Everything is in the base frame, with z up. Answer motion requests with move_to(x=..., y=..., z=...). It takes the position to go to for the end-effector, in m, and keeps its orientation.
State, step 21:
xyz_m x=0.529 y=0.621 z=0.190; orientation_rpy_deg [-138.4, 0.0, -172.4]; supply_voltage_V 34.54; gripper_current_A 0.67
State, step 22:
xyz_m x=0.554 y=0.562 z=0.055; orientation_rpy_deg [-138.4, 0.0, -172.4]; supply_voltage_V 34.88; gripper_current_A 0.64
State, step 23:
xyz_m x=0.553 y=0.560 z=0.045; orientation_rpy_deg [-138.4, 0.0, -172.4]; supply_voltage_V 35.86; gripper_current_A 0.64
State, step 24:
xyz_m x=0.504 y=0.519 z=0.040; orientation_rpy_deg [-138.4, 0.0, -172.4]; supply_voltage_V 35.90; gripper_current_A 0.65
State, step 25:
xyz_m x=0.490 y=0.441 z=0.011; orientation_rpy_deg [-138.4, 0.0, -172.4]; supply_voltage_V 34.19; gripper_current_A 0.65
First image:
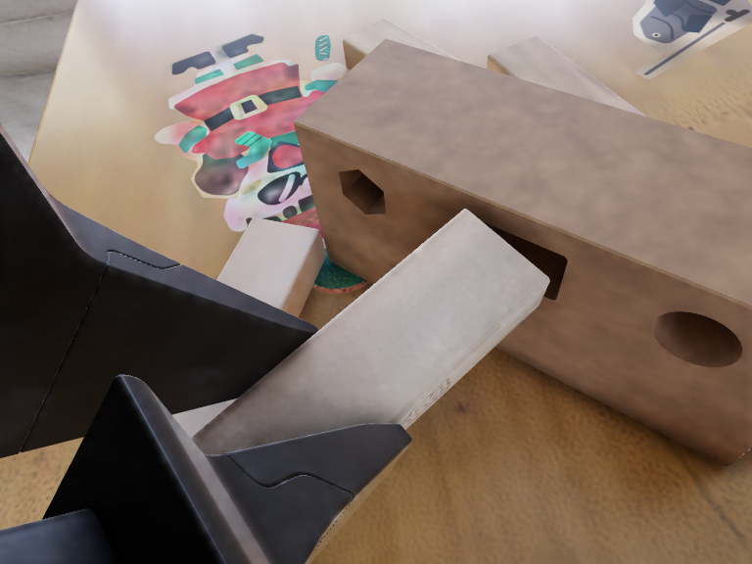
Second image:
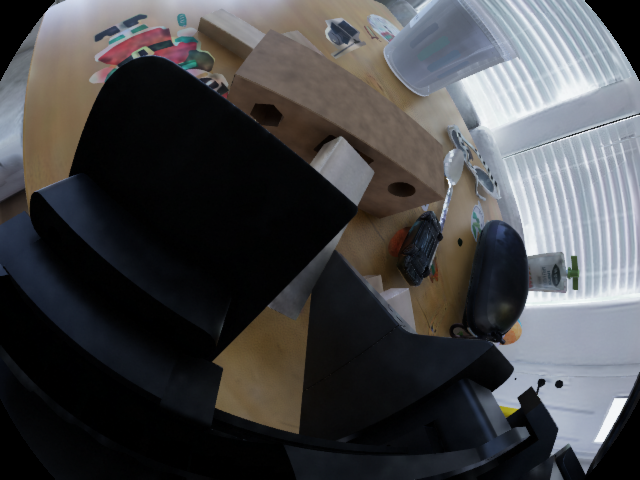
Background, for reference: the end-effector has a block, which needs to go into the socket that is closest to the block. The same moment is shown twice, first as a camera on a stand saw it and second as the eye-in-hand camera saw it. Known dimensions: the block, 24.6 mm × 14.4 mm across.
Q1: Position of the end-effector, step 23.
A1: x=0.553 y=0.560 z=0.045

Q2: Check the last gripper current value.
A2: 0.65 A

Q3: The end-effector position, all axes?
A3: x=0.490 y=0.441 z=0.011
